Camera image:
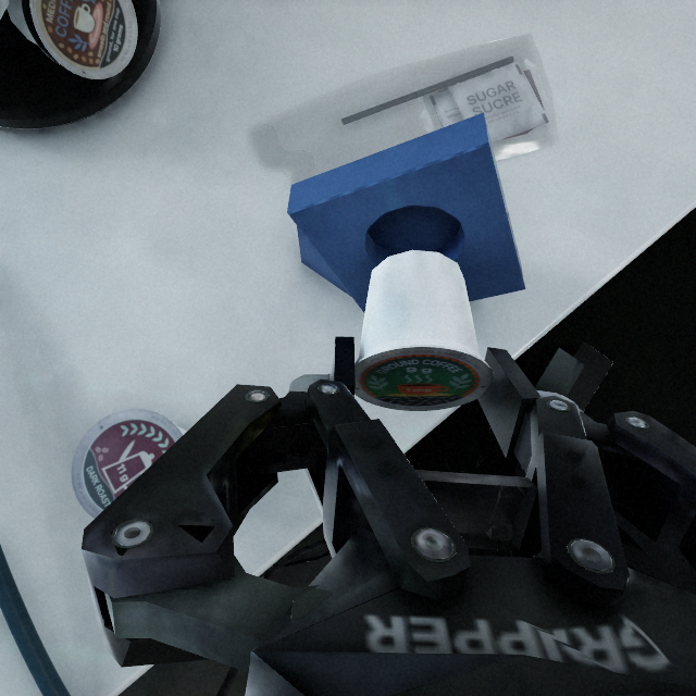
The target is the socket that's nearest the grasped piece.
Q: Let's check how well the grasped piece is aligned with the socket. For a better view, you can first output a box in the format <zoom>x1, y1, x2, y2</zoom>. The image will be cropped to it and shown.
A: <zoom>280, 110, 570, 400</zoom>
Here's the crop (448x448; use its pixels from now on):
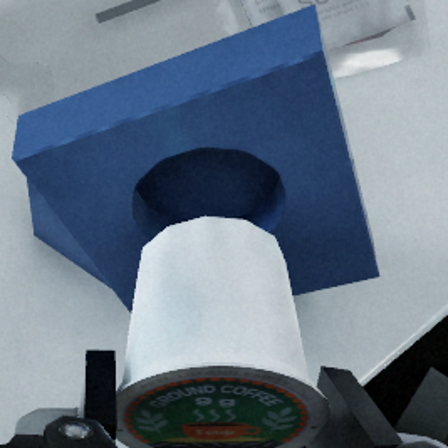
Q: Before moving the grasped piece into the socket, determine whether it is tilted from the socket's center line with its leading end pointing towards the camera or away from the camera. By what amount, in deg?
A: 0°
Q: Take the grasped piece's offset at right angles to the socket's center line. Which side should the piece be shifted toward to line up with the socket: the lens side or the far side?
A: the lens side
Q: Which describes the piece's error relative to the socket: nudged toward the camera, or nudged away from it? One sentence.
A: It's nudged away from the camera.
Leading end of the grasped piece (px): (210, 263)
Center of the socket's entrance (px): (207, 206)
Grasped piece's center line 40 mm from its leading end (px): (214, 400)
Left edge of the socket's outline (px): (130, 211)
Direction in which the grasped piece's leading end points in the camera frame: [0.05, -0.86, 0.50]
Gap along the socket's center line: 13 mm
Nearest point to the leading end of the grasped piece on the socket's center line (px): (208, 244)
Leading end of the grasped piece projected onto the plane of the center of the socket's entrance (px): (209, 225)
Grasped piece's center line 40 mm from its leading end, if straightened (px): (214, 400)
